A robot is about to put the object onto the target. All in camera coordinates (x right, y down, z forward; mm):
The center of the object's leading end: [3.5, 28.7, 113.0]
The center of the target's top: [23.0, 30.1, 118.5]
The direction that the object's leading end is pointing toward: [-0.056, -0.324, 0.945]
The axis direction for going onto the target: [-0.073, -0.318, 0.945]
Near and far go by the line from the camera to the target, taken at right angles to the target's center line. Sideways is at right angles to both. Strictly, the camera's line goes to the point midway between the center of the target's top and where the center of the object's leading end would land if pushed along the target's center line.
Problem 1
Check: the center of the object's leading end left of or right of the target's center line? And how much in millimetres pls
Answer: Left, 18 mm

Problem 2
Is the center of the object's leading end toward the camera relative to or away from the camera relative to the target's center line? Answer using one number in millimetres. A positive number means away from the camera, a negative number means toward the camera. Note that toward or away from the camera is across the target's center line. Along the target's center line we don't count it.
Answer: -9

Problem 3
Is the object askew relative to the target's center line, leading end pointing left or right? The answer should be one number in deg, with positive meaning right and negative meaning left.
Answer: 1.0
